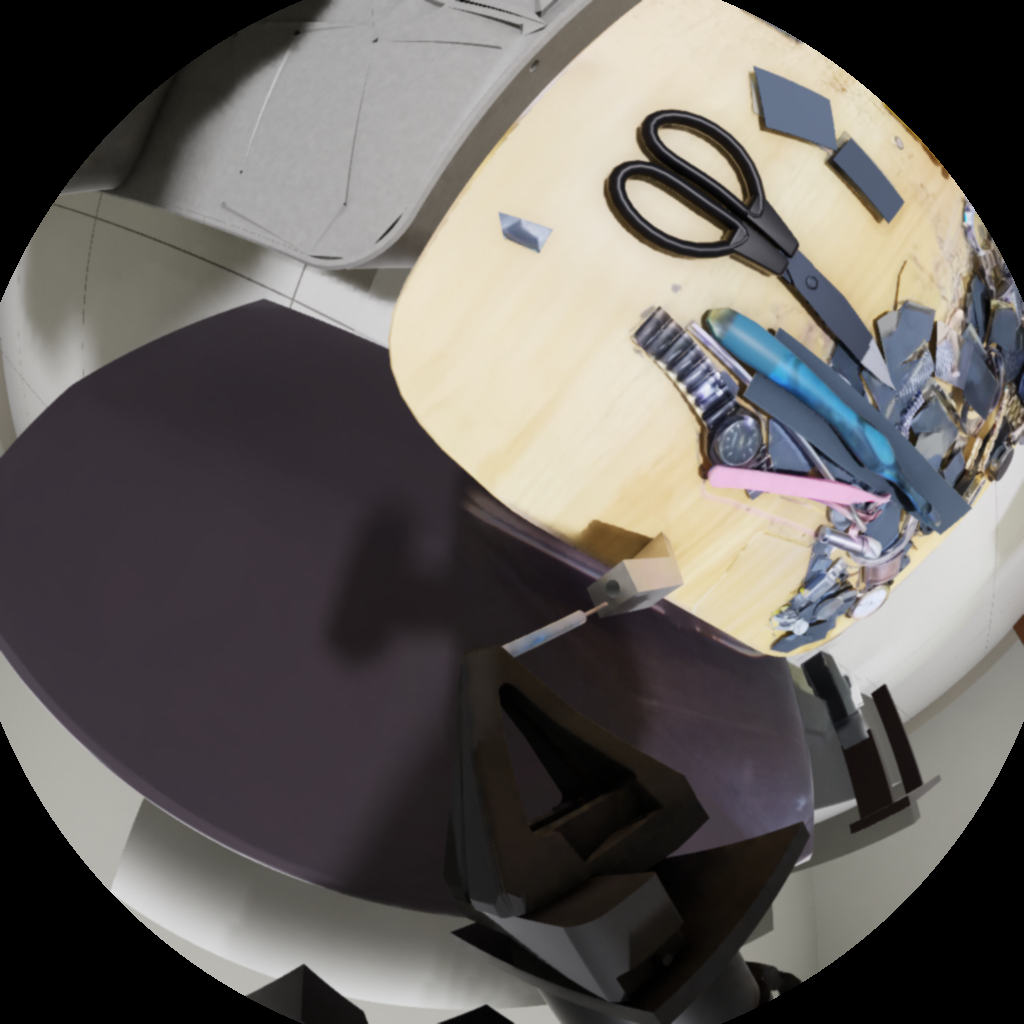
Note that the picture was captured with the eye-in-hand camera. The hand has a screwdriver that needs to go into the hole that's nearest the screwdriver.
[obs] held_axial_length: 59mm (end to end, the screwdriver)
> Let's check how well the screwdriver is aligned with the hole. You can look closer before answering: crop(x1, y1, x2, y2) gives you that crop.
crop(540, 530, 680, 670)
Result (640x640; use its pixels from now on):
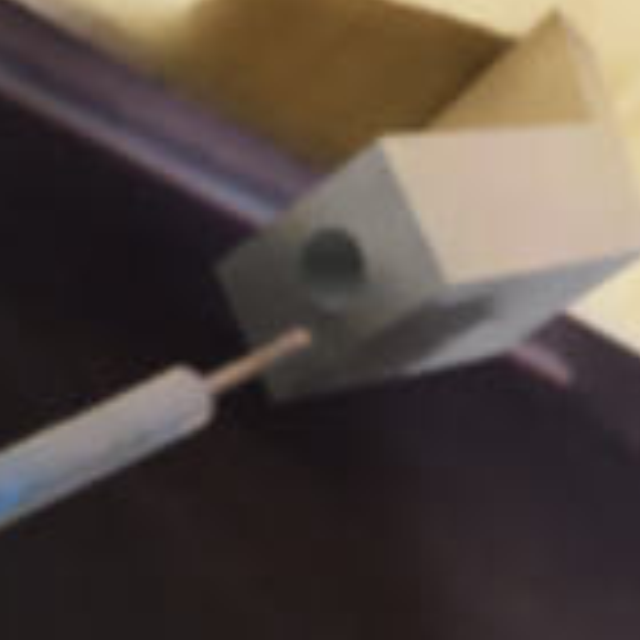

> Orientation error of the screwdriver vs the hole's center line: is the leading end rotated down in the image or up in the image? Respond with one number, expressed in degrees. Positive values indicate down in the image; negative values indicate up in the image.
-14

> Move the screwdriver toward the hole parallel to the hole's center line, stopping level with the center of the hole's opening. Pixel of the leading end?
(368, 325)

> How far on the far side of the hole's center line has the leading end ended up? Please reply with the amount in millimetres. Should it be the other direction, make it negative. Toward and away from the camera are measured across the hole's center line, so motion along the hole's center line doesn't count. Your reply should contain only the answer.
-3.6

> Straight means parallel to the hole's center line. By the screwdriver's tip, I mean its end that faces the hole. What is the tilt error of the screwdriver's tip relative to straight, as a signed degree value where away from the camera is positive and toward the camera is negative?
-7°

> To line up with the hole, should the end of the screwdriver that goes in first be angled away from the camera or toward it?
away

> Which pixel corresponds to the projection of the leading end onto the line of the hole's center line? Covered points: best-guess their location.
(266, 277)

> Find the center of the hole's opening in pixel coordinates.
(331, 268)

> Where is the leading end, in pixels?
(304, 337)

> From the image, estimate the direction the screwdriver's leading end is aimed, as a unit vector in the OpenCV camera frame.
[0.82, -0.20, 0.53]

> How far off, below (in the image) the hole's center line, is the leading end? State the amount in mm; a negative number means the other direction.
6.0

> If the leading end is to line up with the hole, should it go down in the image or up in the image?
Up

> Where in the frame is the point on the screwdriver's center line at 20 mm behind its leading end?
(142, 419)

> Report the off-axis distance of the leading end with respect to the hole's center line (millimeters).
7.0
